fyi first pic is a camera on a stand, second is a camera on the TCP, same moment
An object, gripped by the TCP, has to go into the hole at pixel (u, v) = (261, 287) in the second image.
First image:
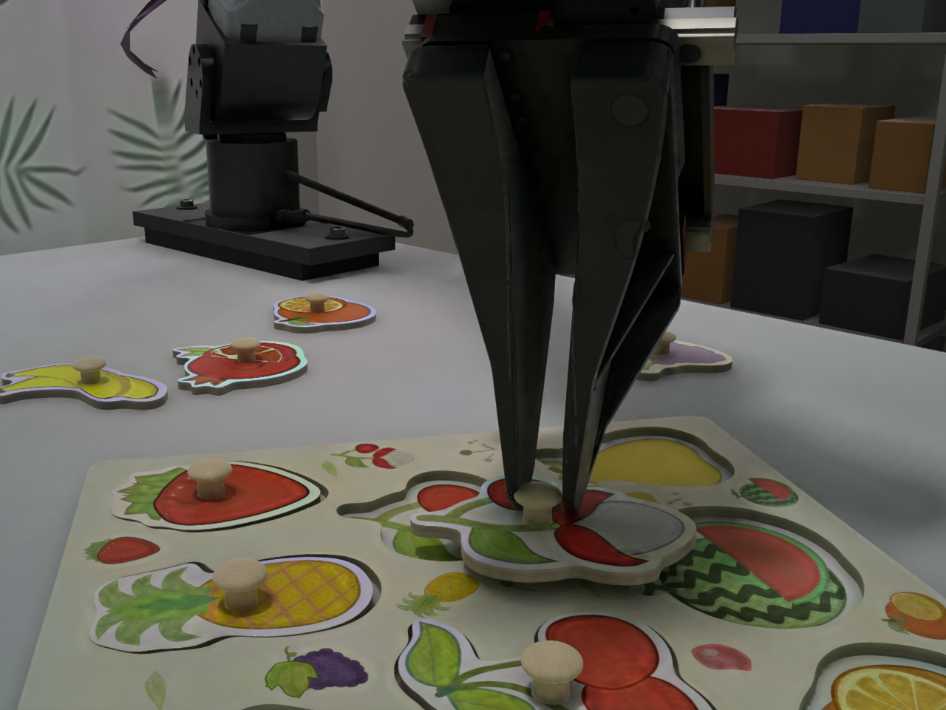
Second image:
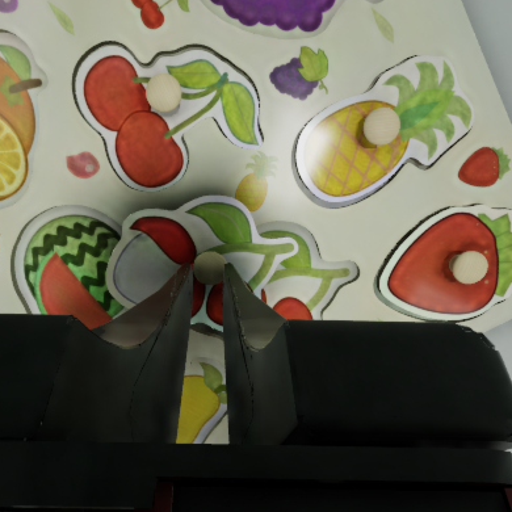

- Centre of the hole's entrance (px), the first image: (475, 519)
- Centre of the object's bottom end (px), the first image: (553, 535)
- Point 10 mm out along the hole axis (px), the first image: (475, 487)
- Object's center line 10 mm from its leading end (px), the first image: (553, 502)
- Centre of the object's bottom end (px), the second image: (200, 262)
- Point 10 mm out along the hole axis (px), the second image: (263, 293)
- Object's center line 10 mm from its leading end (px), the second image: (198, 266)
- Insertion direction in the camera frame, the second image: [0.02, -0.22, 0.98]
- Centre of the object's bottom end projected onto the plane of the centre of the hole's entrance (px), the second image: (201, 260)
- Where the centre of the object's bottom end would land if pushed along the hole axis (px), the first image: (552, 549)
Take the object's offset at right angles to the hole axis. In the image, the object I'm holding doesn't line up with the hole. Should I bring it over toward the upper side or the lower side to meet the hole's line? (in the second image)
lower
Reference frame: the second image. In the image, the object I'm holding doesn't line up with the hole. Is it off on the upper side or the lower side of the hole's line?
upper
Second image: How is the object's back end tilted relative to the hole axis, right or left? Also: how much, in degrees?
1 deg right
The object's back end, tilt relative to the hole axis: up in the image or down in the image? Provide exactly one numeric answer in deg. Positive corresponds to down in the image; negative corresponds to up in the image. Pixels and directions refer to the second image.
-1
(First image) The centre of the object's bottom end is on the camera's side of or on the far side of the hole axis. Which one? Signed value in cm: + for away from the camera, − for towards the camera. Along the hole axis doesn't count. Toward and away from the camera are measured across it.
-1.68
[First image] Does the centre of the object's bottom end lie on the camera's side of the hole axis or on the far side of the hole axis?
Camera's side
